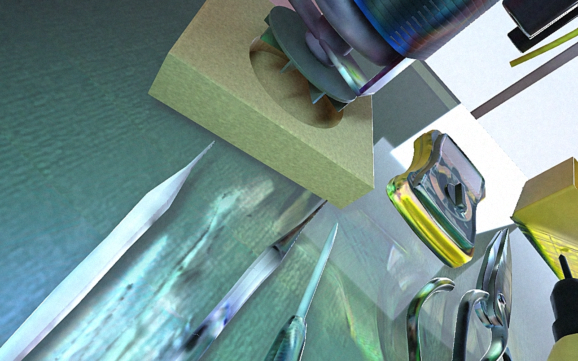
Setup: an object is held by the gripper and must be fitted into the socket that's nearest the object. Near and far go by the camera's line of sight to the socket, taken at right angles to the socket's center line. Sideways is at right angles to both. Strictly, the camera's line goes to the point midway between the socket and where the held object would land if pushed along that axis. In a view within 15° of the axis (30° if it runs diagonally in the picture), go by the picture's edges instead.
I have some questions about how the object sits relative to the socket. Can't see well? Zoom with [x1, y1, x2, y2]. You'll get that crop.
[190, 0, 380, 190]
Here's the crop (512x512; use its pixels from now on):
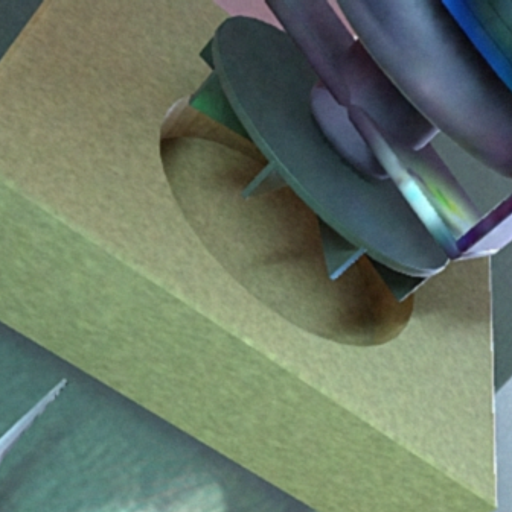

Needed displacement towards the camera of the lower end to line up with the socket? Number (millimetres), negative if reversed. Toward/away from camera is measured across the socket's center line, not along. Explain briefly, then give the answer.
Lower end at (310, 175), socket at (296, 215)
Gap along the axis ≈ 6.5 mm
Pushed straight in, it lands at (292, 196)
Its miss has a component of 10.6 px away from the camera
Scale that way ≈ 2.3 px/mm
Offset = 10.6 / 2.3 = 4.6 mm
=> 4.6

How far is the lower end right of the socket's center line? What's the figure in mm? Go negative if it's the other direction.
-3.3

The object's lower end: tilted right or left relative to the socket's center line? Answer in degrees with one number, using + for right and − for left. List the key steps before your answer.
Lower end at (310, 175)
30 mm back along its center line: (416, 68)
If it were straight, that would be at (407, 66)
The difference has a component of 7.2 px right
At about 5.32 px/mm, that's 7.2 / 5.32 = 1.4 mm
Its top leans asin(1.4 / 30) = 3° that way, so its lower end points left
=> -3

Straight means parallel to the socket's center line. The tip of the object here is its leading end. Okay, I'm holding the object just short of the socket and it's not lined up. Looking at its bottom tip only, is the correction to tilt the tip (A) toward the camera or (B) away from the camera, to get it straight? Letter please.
B

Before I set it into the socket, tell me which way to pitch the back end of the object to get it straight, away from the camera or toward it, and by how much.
Toward the camera by 6°
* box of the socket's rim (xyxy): [160, 92, 412, 346]
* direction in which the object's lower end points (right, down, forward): [-0.65, 0.50, 0.57]
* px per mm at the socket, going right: 4.8
